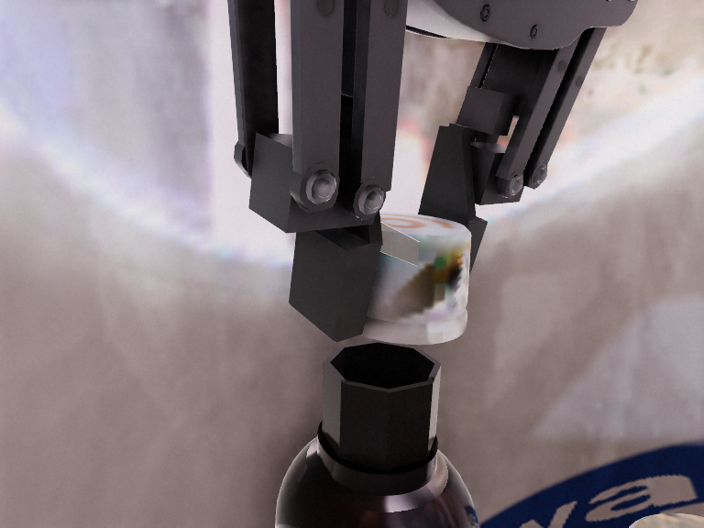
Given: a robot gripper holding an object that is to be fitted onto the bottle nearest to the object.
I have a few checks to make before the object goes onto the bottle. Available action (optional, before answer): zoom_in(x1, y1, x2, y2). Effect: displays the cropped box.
zoom_in(280, 100, 600, 420)
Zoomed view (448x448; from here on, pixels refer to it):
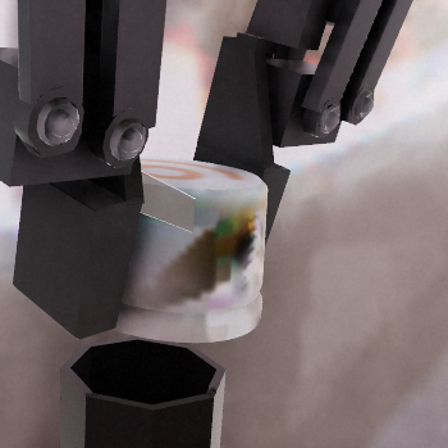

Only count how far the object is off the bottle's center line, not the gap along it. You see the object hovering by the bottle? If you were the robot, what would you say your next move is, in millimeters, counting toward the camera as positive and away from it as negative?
+3 mm

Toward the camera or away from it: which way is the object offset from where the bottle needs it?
Away

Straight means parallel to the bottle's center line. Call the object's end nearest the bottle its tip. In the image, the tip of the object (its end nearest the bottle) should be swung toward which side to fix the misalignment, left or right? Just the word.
right

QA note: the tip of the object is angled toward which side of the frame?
Left

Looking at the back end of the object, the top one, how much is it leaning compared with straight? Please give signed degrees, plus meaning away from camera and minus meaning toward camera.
-2°

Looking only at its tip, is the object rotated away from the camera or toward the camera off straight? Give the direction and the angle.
Away from the camera, 2°

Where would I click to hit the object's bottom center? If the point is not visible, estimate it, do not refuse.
(160, 300)

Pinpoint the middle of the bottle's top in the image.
(144, 368)

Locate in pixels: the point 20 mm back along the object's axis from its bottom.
(171, 177)

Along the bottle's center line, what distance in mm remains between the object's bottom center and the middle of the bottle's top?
11 mm

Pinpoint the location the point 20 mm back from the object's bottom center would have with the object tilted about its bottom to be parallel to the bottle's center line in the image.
(166, 176)

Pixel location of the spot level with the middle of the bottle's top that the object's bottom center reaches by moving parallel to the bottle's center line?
(157, 362)
